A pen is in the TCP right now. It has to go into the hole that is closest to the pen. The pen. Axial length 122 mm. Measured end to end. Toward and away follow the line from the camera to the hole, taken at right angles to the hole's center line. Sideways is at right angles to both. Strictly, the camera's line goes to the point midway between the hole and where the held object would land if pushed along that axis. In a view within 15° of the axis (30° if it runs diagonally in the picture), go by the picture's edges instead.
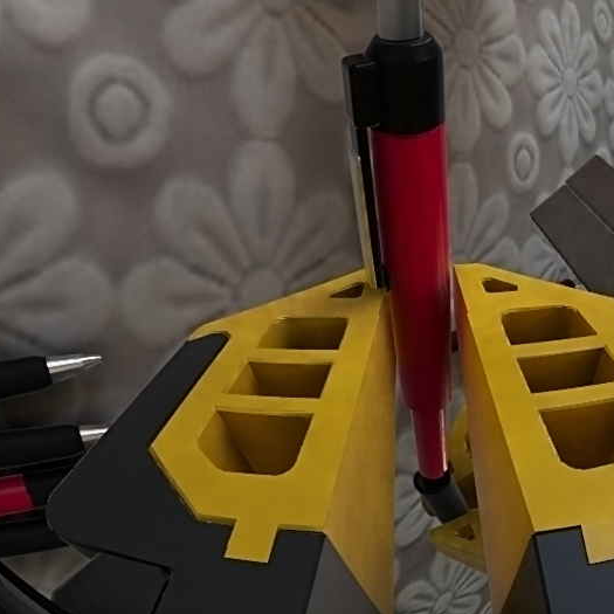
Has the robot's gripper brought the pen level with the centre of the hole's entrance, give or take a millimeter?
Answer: No

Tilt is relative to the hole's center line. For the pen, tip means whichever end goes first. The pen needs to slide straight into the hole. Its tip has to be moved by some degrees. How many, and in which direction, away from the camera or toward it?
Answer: 7 degrees, toward the camera.

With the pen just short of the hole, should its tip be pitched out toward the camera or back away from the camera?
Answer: Out toward the camera

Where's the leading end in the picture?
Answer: (432, 466)

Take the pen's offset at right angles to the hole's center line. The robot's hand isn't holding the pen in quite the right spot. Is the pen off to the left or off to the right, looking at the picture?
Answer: It's off to the right.

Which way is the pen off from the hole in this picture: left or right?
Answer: right

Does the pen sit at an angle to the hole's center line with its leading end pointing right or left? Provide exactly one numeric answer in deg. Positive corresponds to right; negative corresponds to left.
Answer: -10

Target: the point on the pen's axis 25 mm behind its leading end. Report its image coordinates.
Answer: (428, 418)

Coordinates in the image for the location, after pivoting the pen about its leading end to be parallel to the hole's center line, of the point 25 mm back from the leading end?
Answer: (405, 417)

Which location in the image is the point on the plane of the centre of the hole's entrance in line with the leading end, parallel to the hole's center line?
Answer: (442, 483)

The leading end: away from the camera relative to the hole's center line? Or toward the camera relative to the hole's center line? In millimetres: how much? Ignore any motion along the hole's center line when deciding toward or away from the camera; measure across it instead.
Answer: Toward, 3.1 mm

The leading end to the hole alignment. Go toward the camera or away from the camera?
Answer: Away

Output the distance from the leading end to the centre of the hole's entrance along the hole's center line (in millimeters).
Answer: 10.5 mm

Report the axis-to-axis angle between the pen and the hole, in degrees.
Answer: 12 deg
